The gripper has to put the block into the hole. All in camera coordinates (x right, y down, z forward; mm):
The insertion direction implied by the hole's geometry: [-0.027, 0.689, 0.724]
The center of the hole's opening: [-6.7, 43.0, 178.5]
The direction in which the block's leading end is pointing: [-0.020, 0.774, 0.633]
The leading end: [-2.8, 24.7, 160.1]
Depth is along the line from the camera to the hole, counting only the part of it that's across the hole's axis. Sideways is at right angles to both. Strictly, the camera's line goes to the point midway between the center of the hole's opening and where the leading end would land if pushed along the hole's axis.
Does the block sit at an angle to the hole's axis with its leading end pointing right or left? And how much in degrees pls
right, 0.4°

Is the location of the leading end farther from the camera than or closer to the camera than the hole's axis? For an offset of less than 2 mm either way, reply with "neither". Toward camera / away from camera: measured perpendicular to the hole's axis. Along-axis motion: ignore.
neither

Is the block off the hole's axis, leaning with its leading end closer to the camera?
yes

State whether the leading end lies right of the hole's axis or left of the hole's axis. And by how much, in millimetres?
right, 3.2 mm
